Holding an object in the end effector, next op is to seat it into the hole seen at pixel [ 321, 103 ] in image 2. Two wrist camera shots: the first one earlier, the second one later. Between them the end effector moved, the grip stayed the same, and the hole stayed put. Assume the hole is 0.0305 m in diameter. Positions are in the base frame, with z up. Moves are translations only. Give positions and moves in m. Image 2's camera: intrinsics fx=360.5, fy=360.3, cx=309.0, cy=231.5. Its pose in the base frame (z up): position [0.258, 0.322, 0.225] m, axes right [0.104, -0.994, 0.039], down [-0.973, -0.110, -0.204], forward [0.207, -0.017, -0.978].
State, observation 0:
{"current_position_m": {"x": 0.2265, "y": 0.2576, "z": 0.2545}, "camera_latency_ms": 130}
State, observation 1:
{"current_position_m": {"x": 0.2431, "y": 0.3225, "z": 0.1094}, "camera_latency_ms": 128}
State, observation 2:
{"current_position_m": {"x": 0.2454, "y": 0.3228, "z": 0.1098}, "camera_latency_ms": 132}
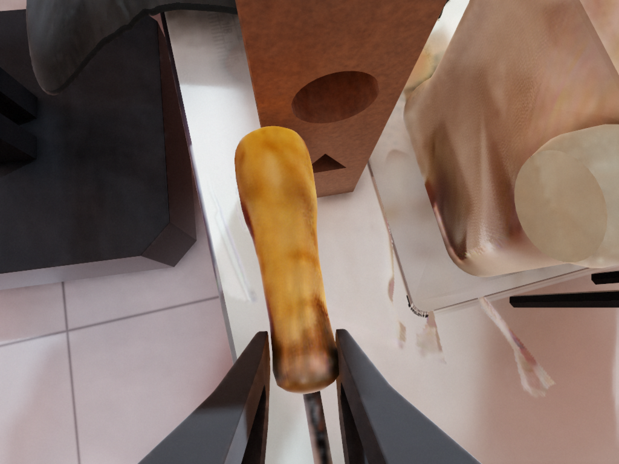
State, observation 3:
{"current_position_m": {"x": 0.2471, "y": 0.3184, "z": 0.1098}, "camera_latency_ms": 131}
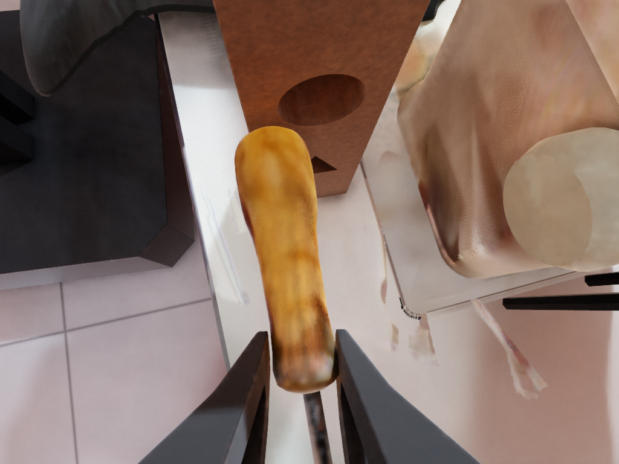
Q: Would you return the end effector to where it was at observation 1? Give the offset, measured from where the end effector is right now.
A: {"x": -0.0040, "y": 0.0041, "z": -0.0004}
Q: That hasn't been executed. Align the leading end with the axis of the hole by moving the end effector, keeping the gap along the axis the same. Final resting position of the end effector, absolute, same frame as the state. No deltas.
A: {"x": 0.2527, "y": 0.2994, "z": 0.1135}
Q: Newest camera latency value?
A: 131 ms
